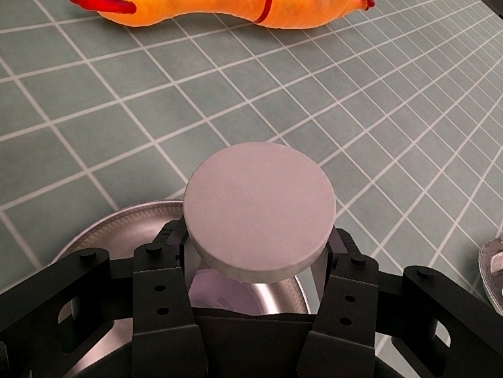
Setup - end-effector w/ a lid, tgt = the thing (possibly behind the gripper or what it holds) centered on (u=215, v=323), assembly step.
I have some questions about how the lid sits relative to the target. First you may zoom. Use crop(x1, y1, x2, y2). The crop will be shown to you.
crop(40, 68, 350, 378)
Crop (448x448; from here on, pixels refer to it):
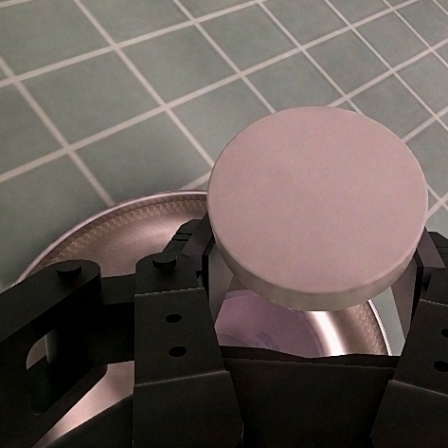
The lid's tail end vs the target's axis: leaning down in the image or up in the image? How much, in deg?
1° up
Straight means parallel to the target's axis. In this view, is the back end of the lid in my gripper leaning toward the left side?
Yes
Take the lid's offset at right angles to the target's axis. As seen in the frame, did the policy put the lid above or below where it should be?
Above
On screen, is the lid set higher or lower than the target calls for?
higher
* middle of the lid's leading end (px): (316, 212)
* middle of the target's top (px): (254, 368)
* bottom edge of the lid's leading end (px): (317, 312)
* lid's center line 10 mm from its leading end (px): (317, 190)
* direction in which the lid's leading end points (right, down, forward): [-0.01, 0.57, 0.82]
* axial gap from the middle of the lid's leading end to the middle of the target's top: 37.1 mm
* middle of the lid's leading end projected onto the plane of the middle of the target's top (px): (266, 266)
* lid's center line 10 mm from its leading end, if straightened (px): (333, 193)
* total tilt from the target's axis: 23°
